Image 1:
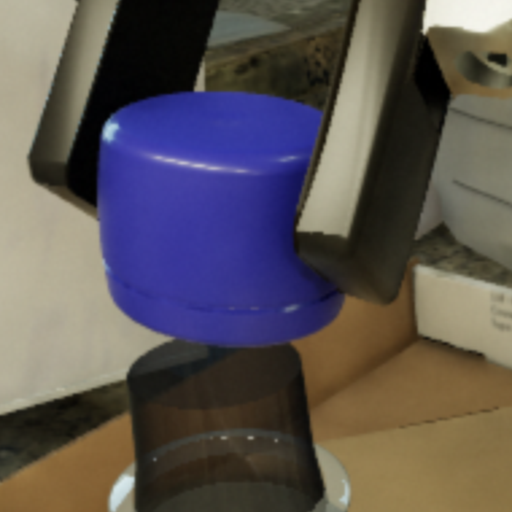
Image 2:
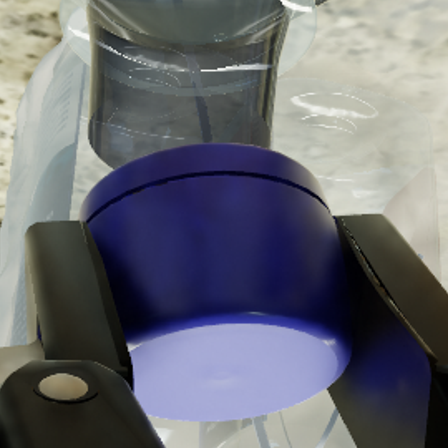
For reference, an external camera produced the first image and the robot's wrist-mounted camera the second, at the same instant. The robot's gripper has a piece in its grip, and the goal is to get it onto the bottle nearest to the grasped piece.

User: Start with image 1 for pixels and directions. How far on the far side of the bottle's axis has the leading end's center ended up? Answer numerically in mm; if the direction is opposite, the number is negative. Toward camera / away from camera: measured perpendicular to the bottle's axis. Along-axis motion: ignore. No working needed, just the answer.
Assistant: -1
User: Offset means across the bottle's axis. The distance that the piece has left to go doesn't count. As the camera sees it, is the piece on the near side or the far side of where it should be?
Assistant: the near side
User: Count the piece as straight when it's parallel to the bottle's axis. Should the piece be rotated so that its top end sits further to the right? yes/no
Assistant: no
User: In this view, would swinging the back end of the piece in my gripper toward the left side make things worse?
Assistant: No
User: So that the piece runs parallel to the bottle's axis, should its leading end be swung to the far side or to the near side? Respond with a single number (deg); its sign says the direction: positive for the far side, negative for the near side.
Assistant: -3.0
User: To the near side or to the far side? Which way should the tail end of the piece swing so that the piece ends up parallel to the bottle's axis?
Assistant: far side
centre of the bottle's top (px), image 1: (213, 366)
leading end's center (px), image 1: (226, 294)
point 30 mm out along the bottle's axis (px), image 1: (175, 134)
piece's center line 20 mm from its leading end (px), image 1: (226, 135)
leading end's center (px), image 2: (198, 208)
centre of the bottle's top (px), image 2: (178, 139)
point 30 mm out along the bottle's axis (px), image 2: (163, 362)
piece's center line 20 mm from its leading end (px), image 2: (219, 360)
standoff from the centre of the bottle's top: 10 mm
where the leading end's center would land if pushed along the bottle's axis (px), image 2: (202, 139)
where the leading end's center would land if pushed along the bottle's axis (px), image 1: (236, 367)
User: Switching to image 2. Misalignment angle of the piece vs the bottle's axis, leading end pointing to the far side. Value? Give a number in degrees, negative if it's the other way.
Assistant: 1.3
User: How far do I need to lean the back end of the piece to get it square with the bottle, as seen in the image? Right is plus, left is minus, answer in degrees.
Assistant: -9.1°
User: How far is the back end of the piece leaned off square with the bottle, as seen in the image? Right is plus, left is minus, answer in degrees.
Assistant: 9.1°
